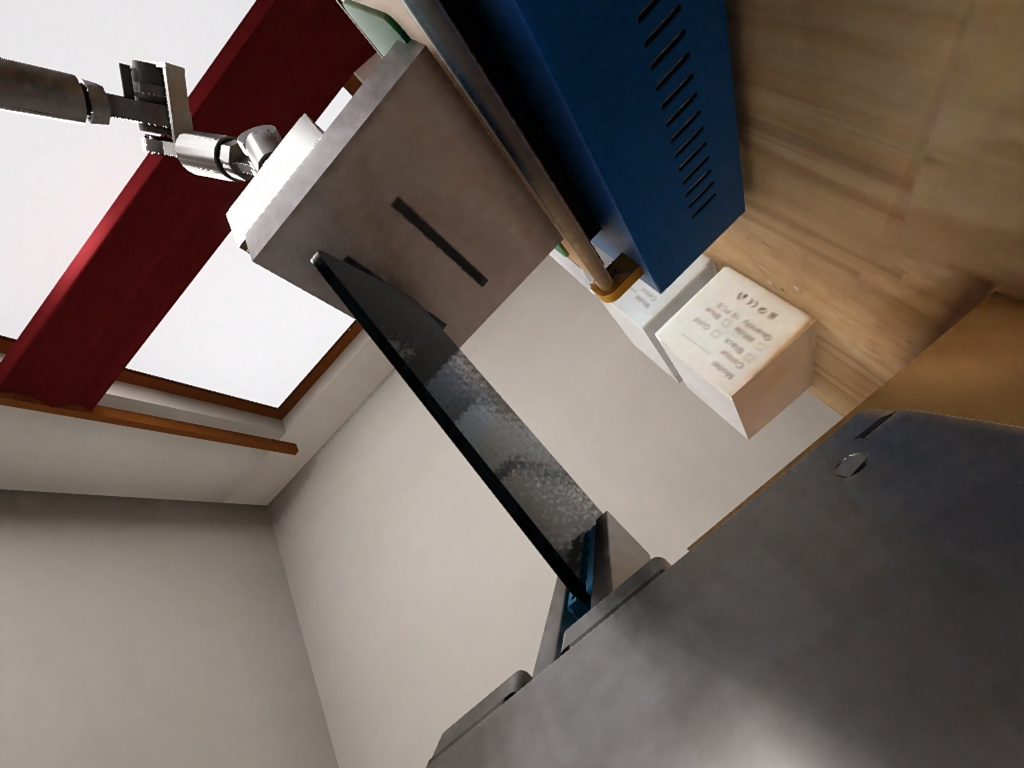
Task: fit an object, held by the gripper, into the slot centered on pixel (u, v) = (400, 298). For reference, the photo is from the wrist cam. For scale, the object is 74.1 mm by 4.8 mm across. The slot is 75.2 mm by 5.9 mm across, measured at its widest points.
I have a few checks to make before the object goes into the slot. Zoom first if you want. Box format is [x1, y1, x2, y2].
[90, 10, 650, 570]
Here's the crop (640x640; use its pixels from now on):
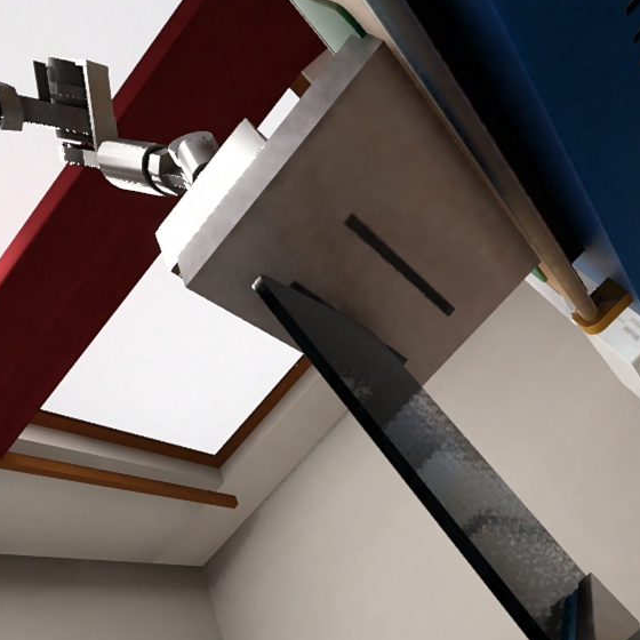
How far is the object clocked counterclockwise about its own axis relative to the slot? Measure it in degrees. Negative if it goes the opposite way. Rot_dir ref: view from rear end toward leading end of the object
1.3
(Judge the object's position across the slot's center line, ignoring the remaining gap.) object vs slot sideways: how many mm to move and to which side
8 mm, right
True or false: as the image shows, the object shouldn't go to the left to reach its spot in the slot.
True
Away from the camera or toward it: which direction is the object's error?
Toward the camera.
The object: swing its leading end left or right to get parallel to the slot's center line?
right
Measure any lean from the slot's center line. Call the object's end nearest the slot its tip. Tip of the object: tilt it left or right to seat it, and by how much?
Right by 6.4°
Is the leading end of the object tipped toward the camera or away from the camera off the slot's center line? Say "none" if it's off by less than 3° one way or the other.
toward
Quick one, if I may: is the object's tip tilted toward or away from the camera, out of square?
Toward
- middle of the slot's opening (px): [354, 329]
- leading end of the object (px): [319, 308]
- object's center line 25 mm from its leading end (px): [351, 347]
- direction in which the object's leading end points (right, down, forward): [-0.63, -0.71, 0.32]
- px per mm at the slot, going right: 2.1
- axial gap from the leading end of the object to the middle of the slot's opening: 13 mm
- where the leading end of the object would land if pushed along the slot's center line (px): [310, 294]
